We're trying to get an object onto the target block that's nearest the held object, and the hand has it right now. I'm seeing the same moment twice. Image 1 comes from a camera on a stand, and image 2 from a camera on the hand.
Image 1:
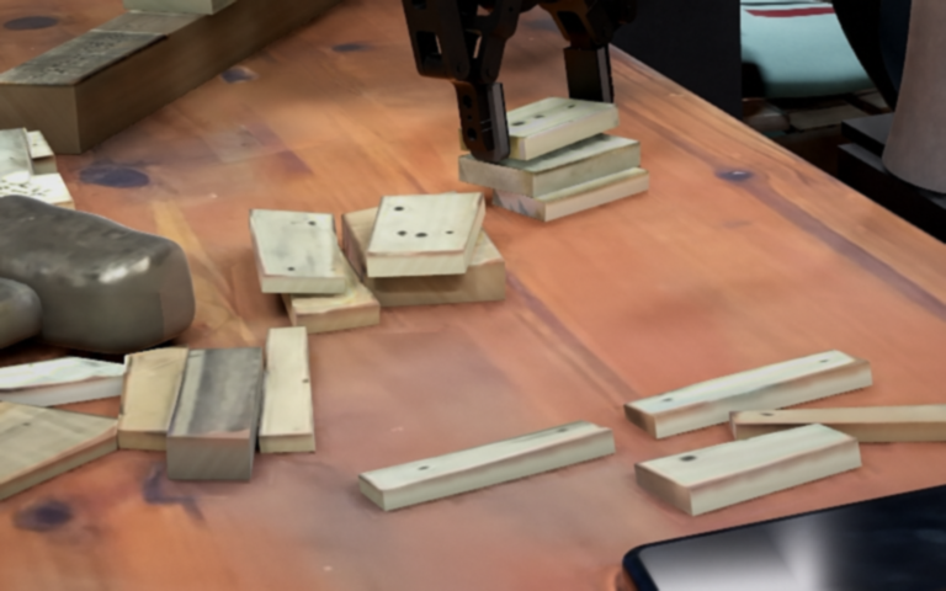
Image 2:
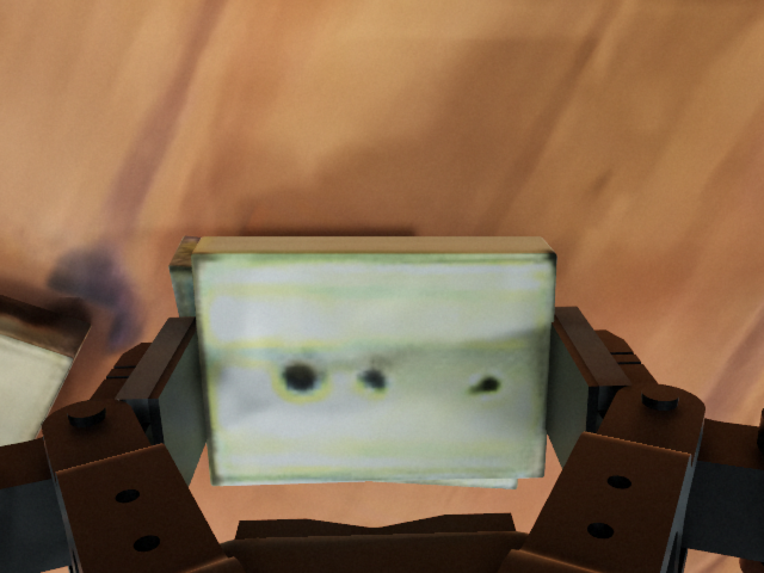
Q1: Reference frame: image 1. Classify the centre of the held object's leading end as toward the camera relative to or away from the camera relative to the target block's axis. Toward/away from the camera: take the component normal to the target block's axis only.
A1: away
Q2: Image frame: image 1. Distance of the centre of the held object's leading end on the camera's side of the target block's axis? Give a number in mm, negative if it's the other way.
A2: -9.7
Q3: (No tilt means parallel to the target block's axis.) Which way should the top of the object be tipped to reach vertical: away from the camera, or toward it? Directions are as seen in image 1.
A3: toward
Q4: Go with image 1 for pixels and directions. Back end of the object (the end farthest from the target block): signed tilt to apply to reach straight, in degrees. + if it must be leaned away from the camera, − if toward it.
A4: -2°
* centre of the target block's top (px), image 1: [549, 148]
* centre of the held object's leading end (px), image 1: [539, 138]
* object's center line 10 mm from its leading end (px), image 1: [537, 118]
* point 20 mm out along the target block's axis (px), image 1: [547, 109]
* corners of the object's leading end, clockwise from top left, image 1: [459, 151], [552, 117], [620, 125], [526, 160]
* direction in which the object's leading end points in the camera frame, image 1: [0.13, 0.94, 0.31]
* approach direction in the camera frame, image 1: [0.06, 0.94, 0.35]
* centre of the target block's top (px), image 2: [355, 386]
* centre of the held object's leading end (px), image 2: [373, 349]
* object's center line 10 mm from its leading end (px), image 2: [373, 371]
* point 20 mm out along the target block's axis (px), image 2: [356, 444]
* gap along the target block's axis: 2.5 mm
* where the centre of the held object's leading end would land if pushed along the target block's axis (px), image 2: [372, 343]
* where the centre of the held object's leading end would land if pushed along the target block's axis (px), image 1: [540, 143]
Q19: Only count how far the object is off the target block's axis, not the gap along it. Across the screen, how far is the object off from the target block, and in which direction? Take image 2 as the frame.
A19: 3.7 mm to the right
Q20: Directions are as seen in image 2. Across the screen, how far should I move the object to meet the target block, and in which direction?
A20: 3.7 mm to the left
